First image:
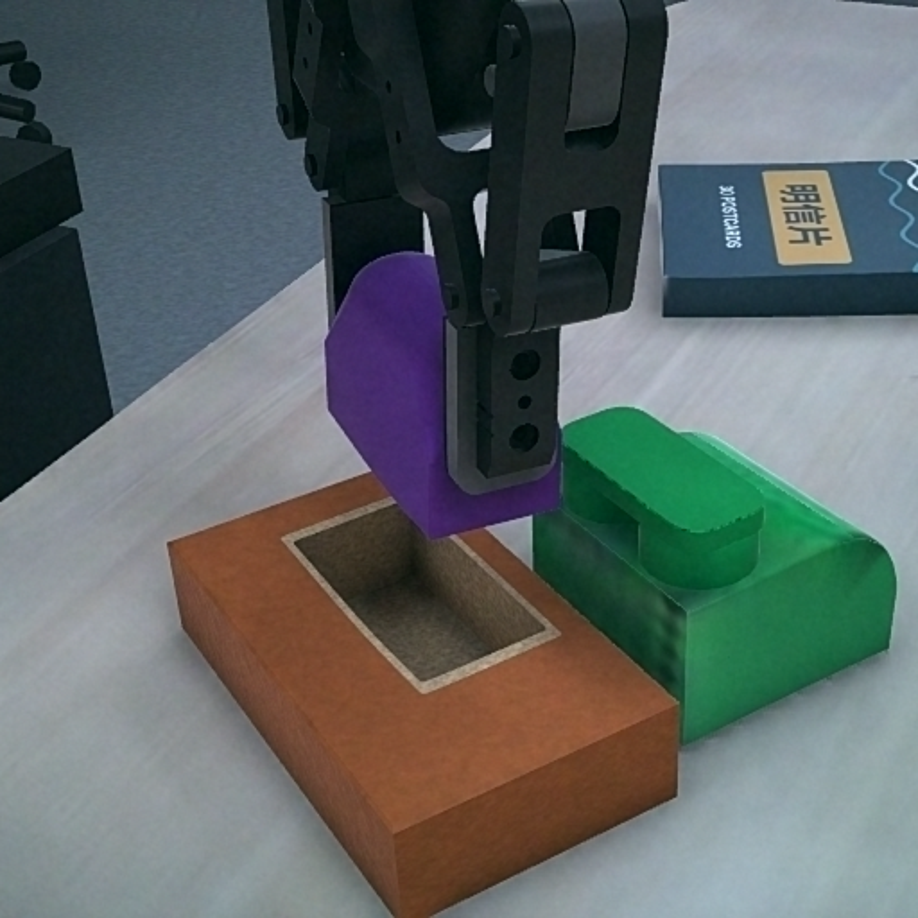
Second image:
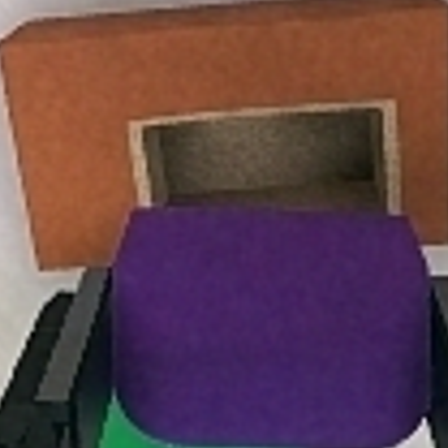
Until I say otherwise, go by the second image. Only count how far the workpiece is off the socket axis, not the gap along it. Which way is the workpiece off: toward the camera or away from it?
Away from the camera, 8.1 mm.

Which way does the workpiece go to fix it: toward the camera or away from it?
Toward the camera, 8.1 mm.

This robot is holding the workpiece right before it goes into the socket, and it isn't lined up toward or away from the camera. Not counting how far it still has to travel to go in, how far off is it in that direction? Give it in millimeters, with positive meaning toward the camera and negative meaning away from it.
-8.1 mm

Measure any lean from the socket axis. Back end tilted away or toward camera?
away

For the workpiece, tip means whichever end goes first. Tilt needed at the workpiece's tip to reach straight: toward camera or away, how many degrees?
Away, 4°

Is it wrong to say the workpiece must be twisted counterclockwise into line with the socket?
No

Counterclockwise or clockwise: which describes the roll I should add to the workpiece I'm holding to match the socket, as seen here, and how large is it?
Counterclockwise, 6°.

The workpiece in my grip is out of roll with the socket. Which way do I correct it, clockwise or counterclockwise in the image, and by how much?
Counterclockwise, by 6°.
